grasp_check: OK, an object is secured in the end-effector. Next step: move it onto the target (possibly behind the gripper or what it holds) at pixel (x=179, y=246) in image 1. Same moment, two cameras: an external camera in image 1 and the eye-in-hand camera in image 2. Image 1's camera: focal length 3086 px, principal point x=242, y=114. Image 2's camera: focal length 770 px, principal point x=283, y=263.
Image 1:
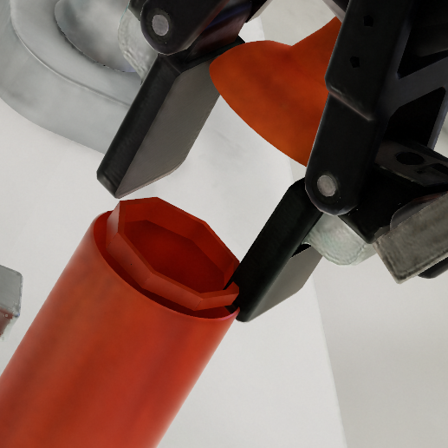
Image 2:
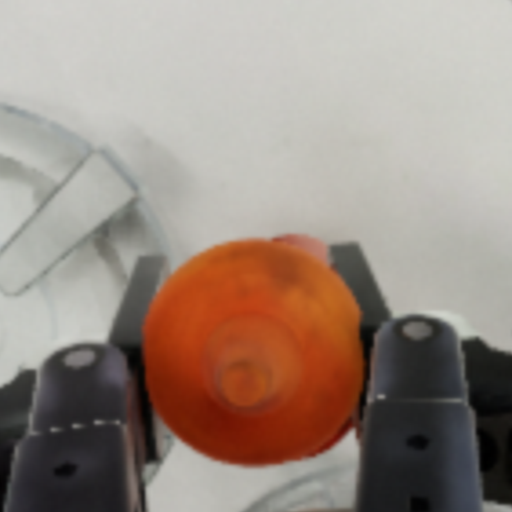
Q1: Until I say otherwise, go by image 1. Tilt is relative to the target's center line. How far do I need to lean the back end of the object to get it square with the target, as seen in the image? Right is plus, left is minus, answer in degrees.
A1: -4°
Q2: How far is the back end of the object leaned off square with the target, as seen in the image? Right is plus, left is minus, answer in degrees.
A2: 4°
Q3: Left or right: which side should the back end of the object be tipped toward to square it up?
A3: Left
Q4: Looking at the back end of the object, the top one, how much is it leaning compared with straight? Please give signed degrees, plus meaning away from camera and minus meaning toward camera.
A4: +9°
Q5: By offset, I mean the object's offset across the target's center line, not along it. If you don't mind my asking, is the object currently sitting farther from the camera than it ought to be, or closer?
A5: farther
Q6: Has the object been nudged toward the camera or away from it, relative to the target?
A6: Away from it
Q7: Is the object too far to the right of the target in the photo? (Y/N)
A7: Y
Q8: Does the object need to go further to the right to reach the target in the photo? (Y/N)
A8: N
